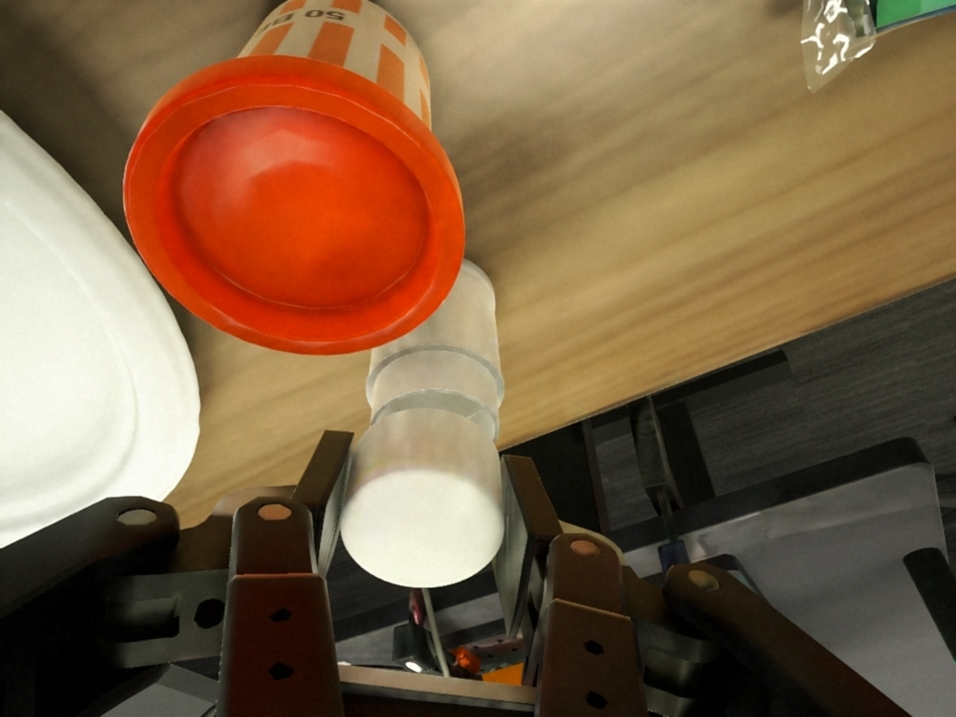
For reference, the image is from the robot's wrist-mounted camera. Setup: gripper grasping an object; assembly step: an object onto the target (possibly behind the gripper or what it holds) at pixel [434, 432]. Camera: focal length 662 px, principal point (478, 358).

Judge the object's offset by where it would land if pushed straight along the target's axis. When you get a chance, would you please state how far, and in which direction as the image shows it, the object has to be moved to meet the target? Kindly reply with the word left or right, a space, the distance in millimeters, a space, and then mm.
right 1.7 mm
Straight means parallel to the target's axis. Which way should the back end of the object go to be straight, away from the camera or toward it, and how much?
Away from the camera, 15 degrees.
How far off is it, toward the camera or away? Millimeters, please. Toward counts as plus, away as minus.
-1.5 mm
